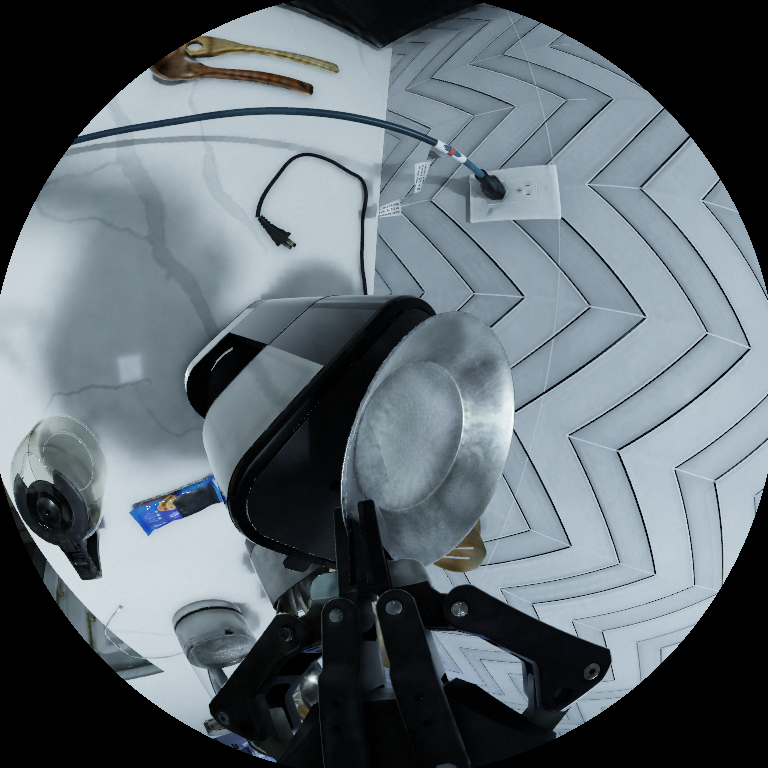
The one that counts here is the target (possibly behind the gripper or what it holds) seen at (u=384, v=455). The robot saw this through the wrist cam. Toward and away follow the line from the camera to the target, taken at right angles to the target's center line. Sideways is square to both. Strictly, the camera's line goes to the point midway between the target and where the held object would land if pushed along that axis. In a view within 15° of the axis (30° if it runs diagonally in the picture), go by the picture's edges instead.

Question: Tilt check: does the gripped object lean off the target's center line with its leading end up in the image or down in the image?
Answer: Down
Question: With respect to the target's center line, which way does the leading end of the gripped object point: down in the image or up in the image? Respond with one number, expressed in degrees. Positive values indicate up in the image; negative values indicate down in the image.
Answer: -5.1
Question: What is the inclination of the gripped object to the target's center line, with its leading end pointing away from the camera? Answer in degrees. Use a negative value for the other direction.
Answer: 7.1
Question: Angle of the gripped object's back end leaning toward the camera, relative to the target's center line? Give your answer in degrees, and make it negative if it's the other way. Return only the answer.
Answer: 7.1
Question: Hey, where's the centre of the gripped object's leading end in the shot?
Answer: [416, 438]
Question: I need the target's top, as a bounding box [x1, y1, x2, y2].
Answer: [210, 281, 466, 572]
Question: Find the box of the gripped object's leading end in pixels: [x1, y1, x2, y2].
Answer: [351, 359, 459, 511]
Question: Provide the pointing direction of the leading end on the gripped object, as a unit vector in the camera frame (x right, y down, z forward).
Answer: [-0.67, -0.09, 0.73]
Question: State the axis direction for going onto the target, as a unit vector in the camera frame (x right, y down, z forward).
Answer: [-0.71, -0.22, 0.67]
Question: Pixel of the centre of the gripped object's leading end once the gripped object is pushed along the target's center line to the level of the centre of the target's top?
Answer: [395, 429]
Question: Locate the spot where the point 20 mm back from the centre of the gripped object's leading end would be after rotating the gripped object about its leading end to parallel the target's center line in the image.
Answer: [446, 451]
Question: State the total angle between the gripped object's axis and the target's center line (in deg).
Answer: 8.7
